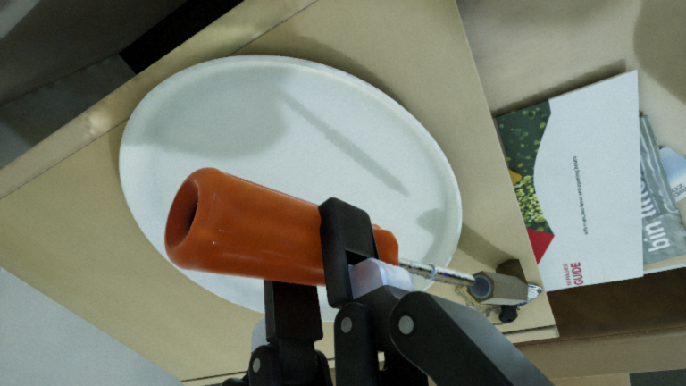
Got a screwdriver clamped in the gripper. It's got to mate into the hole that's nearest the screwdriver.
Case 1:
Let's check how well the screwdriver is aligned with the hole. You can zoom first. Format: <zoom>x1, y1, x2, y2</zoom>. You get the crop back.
<zoom>440, 240, 540, 340</zoom>
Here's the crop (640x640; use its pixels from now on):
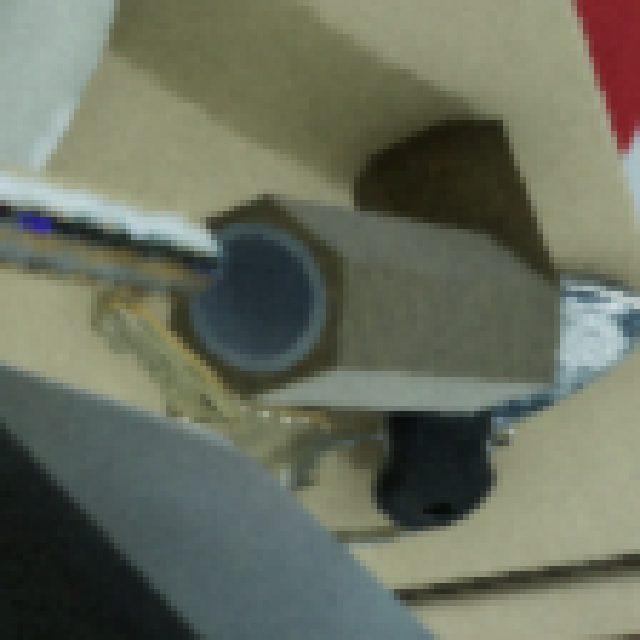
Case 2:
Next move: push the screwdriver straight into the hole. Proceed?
No. Tilt the screwdriver's back end 2 deg down in the image and 3 deg away from the camera, pivoting on its leading end. Move the screwdriver 0.0026 m down in the image and 0.0044 m away from the camera. Then guide it straight in.
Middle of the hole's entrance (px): (254, 296)
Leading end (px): (220, 266)
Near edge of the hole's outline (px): (313, 304)
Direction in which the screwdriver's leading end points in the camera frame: [0.69, 0.28, 0.67]
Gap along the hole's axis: 0.0164 m
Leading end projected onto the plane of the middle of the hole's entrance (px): (294, 276)
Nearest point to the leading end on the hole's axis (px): (179, 287)
